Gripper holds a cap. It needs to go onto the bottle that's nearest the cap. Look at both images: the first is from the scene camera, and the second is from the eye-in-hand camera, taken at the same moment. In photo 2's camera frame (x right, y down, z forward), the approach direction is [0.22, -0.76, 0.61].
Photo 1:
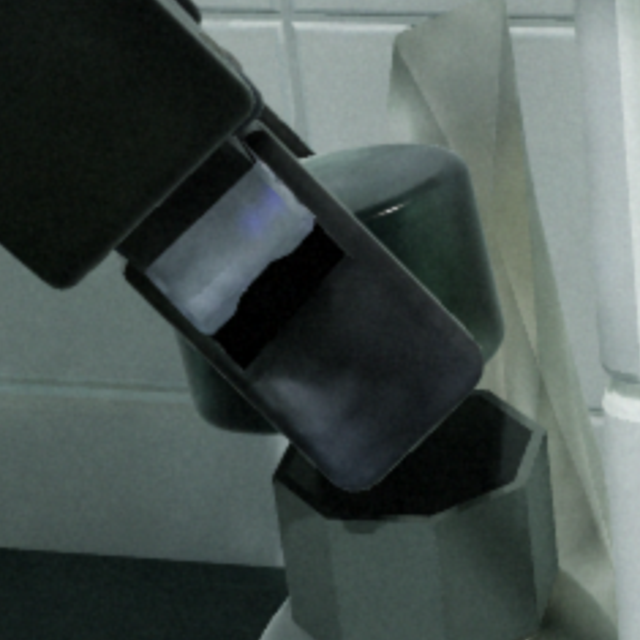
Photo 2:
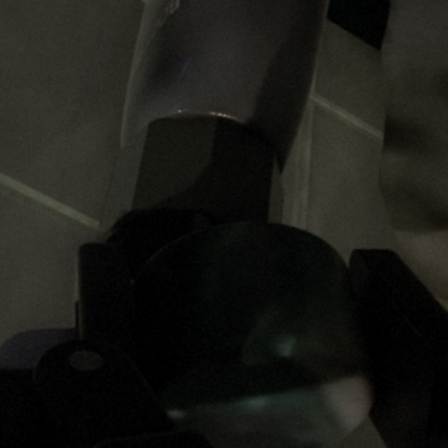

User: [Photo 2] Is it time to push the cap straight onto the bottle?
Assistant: Not yet. Tilt the cap's back end 13° to the left and 4° away from the viewer, pivoting on its leading end. Shift the cap 9 mm to the left and 4 mm away from the viewer. Then guide it straight on.
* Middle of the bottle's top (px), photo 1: (409, 451)
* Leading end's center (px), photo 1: (351, 382)
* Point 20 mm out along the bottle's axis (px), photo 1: (391, 295)
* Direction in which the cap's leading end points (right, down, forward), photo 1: [0.22, 0.92, 0.31]
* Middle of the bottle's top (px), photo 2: (186, 259)
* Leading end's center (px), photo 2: (236, 284)
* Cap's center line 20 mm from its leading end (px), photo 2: (254, 394)
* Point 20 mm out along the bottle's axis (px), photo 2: (170, 364)
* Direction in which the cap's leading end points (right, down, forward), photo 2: [0.00, -0.72, 0.69]
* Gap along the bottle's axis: 6 mm
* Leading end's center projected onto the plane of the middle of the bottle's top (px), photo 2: (239, 256)
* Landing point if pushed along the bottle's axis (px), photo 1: (356, 423)
